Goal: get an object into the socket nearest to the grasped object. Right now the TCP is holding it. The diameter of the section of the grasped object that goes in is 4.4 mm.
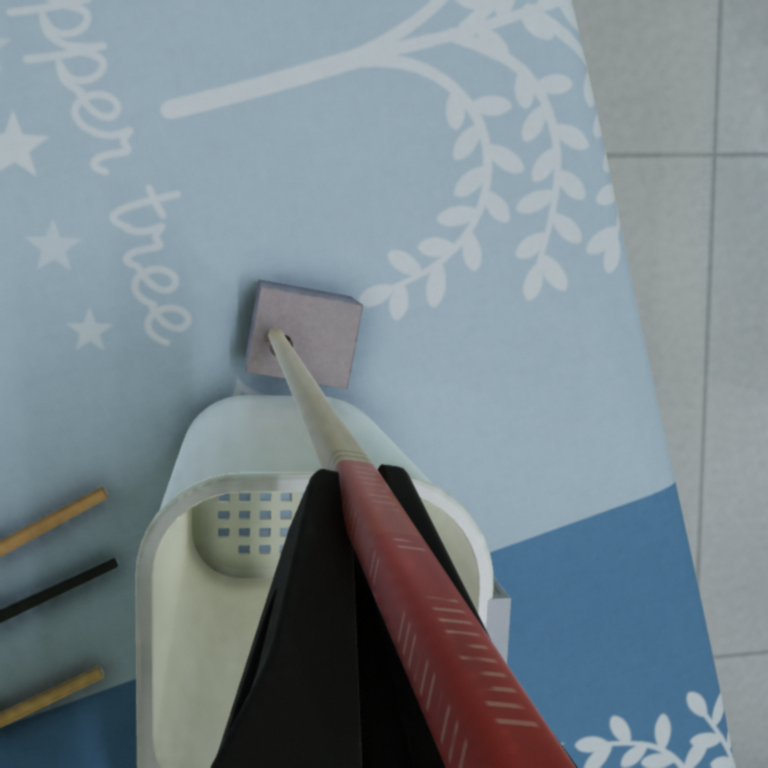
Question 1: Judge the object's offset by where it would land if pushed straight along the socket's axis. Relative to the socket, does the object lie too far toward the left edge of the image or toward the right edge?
It lies too far toward the left edge.

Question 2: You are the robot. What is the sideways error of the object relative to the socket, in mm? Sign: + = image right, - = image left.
-2 mm

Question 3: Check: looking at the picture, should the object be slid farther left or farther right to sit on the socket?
Farther right

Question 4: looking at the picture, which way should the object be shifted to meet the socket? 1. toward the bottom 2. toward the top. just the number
1

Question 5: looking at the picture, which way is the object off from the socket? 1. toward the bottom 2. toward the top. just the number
2

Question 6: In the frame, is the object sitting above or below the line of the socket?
Above

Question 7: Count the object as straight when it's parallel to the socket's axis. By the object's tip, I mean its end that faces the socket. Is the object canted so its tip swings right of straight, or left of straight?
Left
